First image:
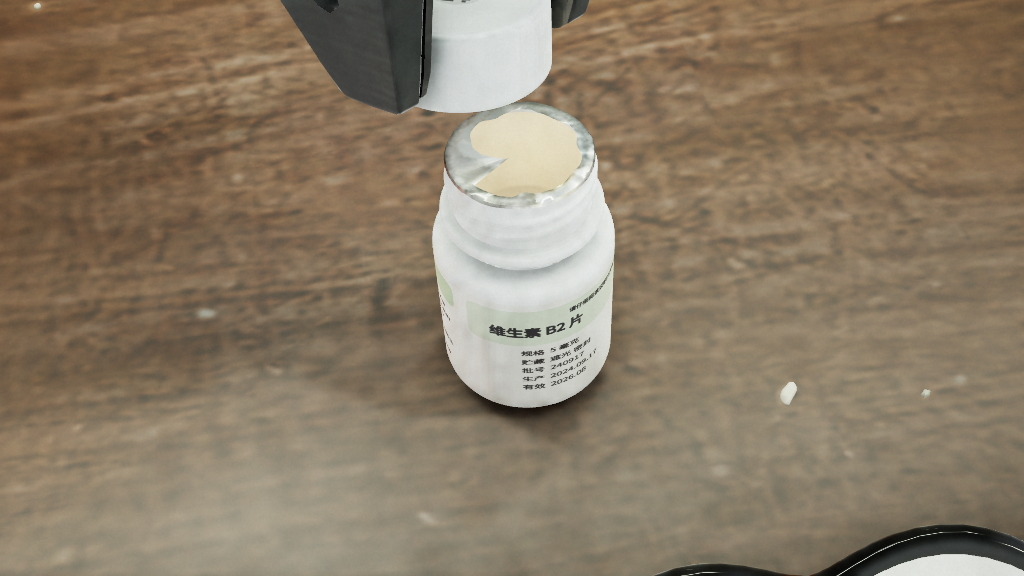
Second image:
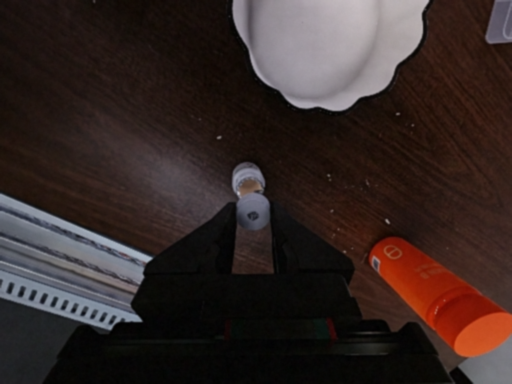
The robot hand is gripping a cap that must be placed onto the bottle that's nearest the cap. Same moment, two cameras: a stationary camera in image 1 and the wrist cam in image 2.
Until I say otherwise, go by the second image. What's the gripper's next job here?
Tilt the cap's back end 6° right and 3° closer to the camera, pivoting on its leading end. Move the cap 10.0 mm closer to the camera. Then push it straight on.
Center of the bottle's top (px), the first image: [519, 151]
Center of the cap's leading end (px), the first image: [462, 61]
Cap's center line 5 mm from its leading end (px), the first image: [461, 31]
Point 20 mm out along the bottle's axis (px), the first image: [514, 44]
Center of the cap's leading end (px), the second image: [253, 207]
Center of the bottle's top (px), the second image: [250, 190]
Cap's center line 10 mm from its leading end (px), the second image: [253, 214]
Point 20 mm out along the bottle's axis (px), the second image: [252, 199]
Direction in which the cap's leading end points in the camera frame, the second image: [0.00, -0.40, 0.92]
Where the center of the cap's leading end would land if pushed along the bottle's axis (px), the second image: [252, 202]
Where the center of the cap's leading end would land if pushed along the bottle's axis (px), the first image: [468, 123]
